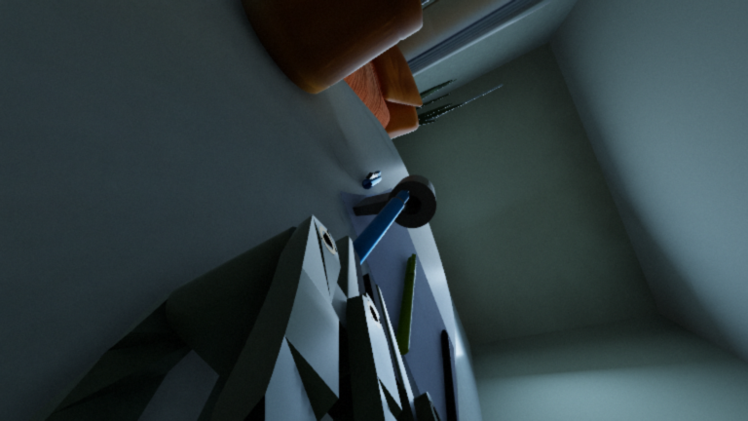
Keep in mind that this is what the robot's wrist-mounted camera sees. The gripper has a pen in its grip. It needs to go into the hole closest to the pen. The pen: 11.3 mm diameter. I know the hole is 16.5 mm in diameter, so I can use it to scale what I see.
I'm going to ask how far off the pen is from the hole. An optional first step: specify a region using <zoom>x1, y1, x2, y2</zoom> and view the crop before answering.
<zoom>350, 140, 450, 240</zoom>
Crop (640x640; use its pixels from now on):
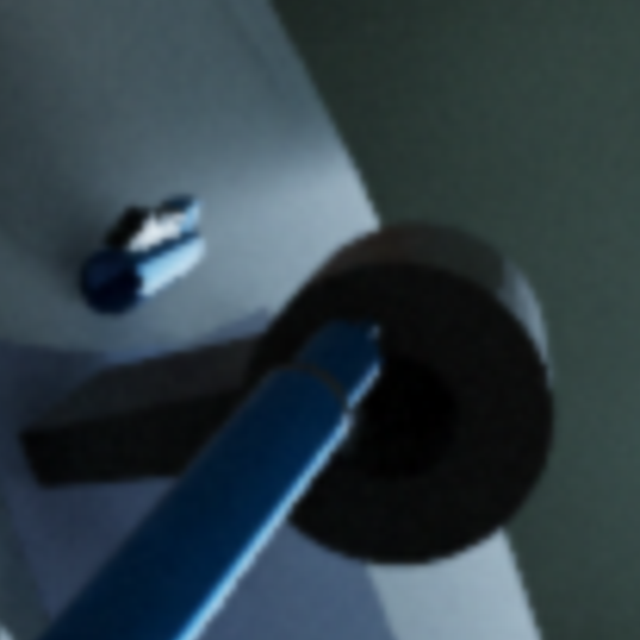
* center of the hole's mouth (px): (392, 418)
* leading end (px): (370, 324)
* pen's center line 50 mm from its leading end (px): (207, 526)
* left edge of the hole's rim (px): (329, 415)
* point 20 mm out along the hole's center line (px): (380, 457)
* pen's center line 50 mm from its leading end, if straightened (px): (324, 413)
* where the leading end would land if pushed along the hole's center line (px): (372, 320)
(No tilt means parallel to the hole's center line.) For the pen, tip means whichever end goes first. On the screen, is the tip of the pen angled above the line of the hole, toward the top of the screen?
Yes
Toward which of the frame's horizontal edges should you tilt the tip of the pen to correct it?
Toward the bottom edge
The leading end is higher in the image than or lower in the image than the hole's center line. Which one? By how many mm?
higher, 12.7 mm
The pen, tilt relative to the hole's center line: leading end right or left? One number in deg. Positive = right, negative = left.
+13.7
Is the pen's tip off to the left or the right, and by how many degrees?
The right, 13.7°
